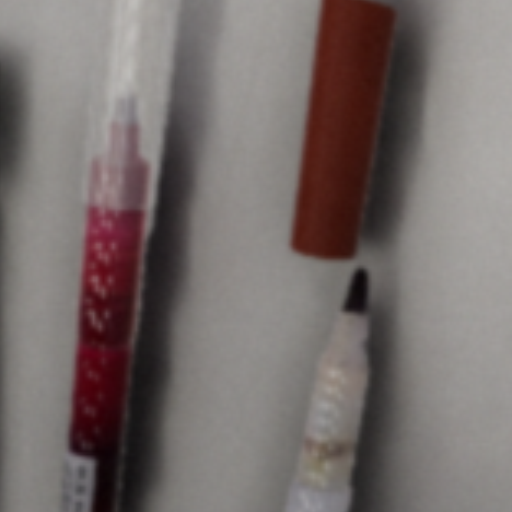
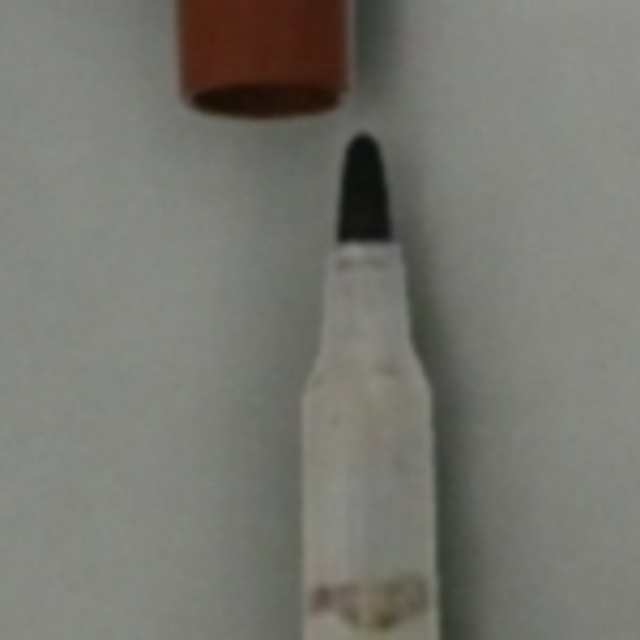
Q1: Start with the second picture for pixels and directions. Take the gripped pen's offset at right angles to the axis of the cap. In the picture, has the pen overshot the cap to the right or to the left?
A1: It has overshot to the right.
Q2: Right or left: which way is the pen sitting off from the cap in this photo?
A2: right
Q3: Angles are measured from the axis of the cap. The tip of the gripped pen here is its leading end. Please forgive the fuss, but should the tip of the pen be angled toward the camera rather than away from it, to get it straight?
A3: Yes
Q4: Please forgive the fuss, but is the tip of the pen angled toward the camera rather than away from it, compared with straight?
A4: No
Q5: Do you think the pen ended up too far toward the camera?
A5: No
